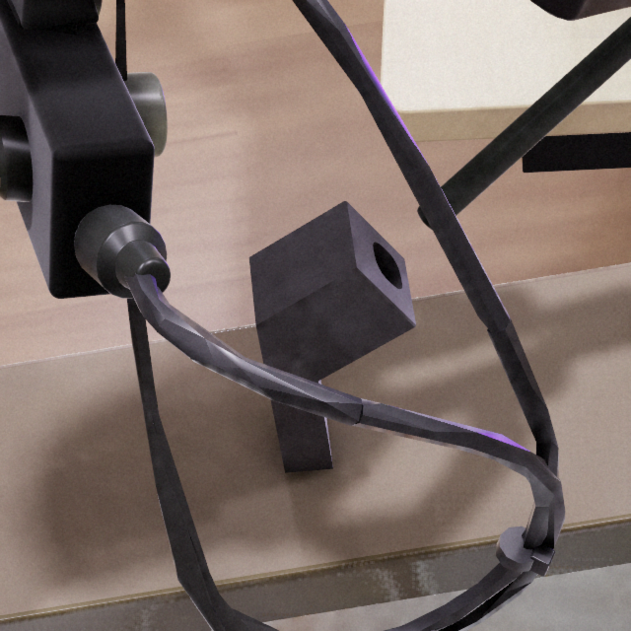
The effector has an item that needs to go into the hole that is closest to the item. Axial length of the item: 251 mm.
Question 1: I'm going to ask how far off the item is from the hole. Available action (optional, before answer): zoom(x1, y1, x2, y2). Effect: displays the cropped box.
zoom(290, 110, 530, 350)
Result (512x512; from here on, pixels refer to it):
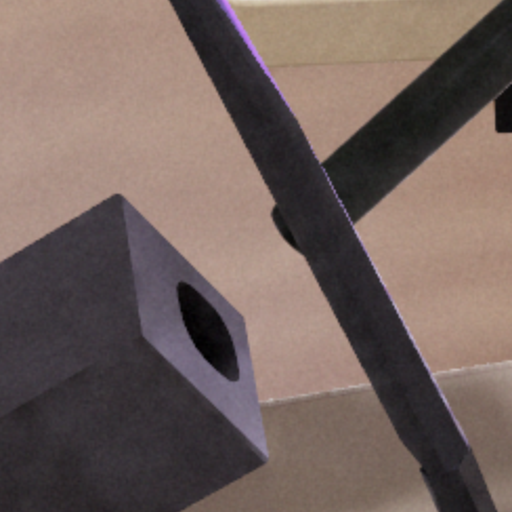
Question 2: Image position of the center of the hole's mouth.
[208, 331]
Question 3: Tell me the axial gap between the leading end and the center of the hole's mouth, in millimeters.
14.4 mm
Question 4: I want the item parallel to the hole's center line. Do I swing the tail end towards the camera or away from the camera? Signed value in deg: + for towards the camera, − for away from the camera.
9
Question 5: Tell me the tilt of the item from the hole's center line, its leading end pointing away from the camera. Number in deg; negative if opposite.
-9
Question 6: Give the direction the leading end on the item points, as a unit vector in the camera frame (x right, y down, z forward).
[-0.73, 0.65, 0.21]
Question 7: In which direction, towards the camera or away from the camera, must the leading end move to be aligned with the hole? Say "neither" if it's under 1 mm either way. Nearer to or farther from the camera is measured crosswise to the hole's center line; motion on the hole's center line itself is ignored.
Towards
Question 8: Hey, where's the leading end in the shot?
[287, 239]
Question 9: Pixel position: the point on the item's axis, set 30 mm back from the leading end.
[468, 76]
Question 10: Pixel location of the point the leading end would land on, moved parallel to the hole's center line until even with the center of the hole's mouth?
[192, 295]
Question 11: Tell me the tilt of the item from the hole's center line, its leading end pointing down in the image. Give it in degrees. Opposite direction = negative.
12
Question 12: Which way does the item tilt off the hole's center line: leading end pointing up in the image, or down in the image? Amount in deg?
Down, 12 degrees
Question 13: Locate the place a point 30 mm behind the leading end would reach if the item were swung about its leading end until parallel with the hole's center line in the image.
[492, 120]
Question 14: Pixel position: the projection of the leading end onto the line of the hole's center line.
[304, 276]
